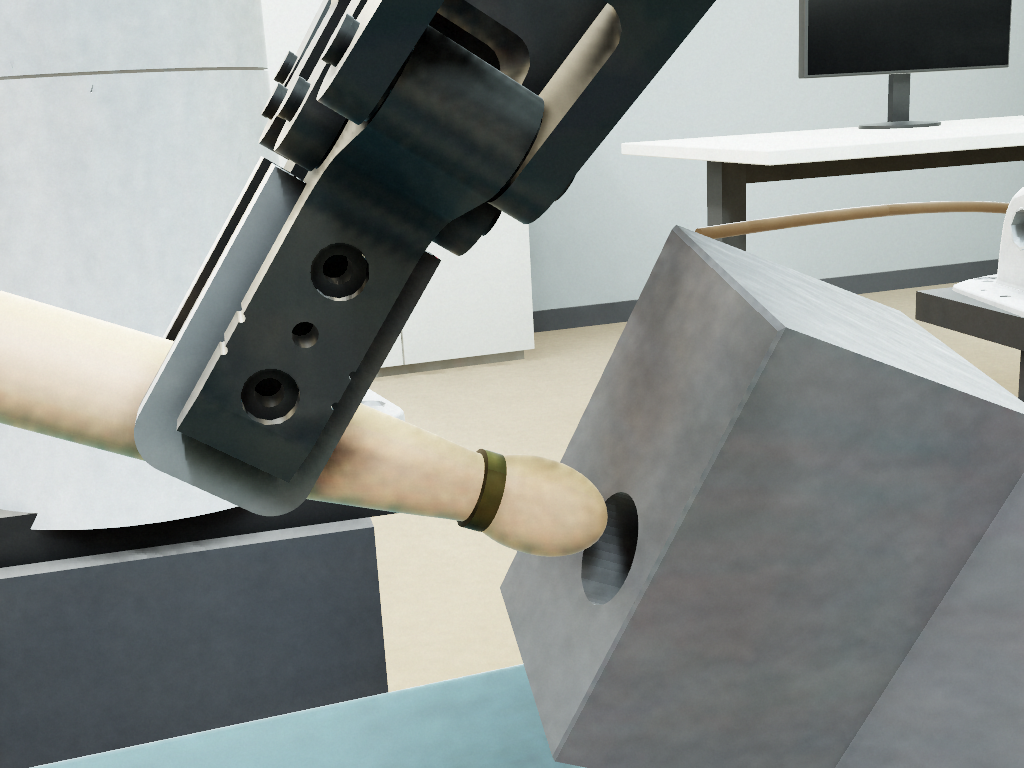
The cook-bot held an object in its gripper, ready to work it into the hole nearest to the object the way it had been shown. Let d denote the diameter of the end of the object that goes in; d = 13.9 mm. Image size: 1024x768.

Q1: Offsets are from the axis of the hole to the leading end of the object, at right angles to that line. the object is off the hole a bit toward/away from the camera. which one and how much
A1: away, 1.0 mm
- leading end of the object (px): [602, 524]
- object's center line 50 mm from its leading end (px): [266, 430]
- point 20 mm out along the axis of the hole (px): [482, 514]
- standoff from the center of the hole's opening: 1.4 mm
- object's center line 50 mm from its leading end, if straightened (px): [267, 430]
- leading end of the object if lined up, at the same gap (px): [600, 545]
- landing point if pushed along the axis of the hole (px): [611, 526]
